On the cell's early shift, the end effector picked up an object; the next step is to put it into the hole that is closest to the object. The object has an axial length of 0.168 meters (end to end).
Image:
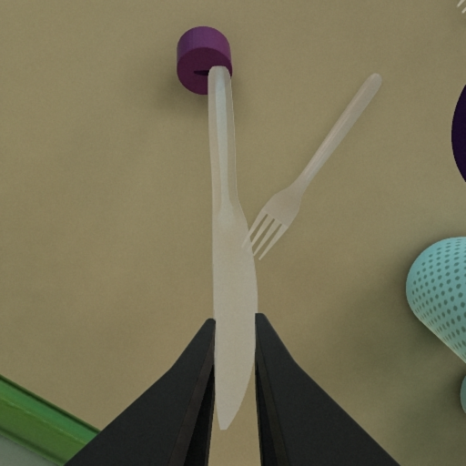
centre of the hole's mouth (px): x=204, y=73
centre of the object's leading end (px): x=218, y=66
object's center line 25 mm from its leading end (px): x=220, y=97
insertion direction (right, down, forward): [-0.07, -0.91, 0.40]
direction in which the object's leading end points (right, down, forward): [-0.06, -0.88, 0.47]
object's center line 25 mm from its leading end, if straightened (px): x=221, y=100

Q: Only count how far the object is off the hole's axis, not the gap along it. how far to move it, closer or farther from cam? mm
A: farther, 6.2 mm

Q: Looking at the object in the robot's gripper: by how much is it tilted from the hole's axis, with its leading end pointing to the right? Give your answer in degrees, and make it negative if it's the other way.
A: 1

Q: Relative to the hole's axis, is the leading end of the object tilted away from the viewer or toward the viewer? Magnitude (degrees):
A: 4° away
